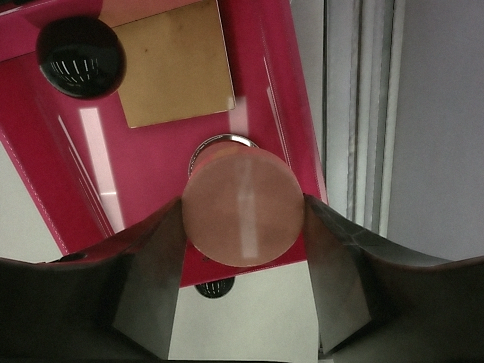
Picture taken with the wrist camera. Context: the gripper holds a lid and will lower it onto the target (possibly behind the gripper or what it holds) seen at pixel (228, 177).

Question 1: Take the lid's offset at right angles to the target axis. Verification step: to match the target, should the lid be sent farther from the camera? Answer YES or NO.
YES
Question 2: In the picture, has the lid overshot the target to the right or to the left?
It has overshot to the right.
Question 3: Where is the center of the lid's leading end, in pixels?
(242, 202)
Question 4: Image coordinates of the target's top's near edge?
(231, 141)
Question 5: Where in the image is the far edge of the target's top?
(225, 210)
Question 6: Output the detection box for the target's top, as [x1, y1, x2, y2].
[192, 141, 264, 210]
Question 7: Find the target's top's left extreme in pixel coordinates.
(191, 174)
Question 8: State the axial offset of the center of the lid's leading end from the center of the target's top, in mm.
58.2
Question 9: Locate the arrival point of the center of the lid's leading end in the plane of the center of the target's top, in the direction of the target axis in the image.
(243, 166)
